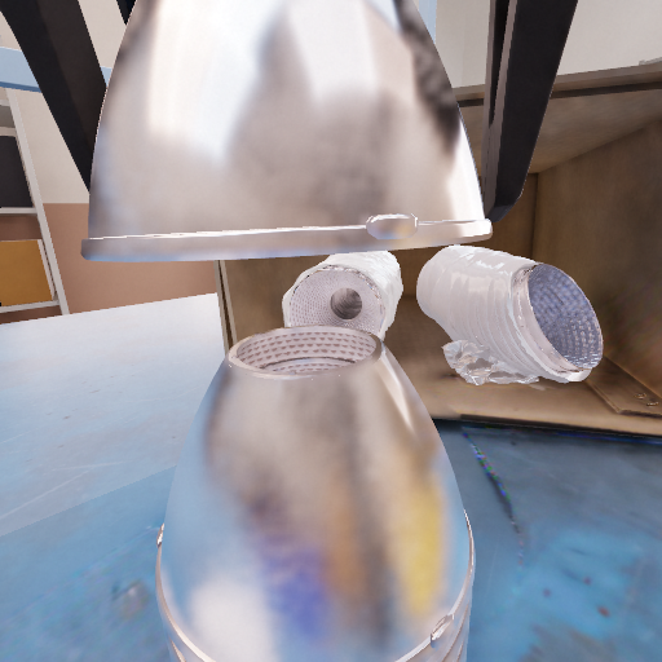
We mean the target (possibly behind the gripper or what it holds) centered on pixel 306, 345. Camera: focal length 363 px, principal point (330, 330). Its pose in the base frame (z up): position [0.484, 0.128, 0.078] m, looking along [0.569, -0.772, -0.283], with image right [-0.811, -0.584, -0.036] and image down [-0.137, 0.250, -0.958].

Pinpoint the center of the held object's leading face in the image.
(296, 243)
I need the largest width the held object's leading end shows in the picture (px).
409 px
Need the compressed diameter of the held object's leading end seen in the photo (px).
18 px
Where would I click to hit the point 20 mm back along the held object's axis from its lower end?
(288, 131)
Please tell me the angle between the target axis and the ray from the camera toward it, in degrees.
72°
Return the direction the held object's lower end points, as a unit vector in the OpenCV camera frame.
[0.05, 0.96, 0.27]
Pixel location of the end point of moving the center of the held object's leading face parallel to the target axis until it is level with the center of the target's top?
(302, 341)
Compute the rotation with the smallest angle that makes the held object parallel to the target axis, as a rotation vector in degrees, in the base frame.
[0, -1, 0]
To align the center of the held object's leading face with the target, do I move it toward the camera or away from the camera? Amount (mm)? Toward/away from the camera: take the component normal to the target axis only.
toward, 2.7 mm
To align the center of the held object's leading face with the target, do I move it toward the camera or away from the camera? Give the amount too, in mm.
toward, 2.7 mm
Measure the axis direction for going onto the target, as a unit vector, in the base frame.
[0.00, 0.00, -1.00]
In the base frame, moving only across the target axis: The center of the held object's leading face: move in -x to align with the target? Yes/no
yes
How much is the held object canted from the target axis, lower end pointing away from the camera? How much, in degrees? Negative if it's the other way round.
-1
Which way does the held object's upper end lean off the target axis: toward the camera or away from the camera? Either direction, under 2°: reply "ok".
ok
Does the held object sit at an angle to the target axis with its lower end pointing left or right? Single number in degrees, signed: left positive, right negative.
-1
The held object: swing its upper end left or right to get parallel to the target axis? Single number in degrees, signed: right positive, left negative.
1
